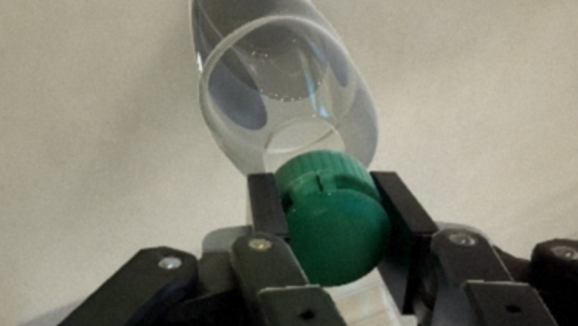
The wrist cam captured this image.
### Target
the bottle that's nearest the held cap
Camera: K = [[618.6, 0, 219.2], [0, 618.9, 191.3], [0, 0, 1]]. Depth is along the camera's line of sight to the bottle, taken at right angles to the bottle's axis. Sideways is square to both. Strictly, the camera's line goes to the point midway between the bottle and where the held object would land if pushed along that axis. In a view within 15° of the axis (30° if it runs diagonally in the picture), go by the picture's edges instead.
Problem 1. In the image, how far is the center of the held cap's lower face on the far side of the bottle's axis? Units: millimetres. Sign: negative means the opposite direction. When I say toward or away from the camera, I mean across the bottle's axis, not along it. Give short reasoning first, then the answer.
Leading end at (318, 198), bottle at (302, 152)
Gap along the axis ≈ 18.2 mm
Pushed straight on, it lands at (308, 167)
Its miss has a component of 15.2 px away from the camera
Scale that way ≈ 2.99 px/mm
Offset = 15.2 / 2.99 = 5.1 mm
So: +5.1
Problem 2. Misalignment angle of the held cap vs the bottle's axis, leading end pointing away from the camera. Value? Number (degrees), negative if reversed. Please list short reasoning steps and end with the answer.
If it were straight, the held cap would be seen about 32° from end-on
It's seen about 33° from end-on
Its back end leans 33 - 32 = 1° away from the camera, so its leading end points toward the camera
So: -1
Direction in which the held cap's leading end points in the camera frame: [-0.04, -0.51, 0.86]
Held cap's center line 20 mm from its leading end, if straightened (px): (332, 239)
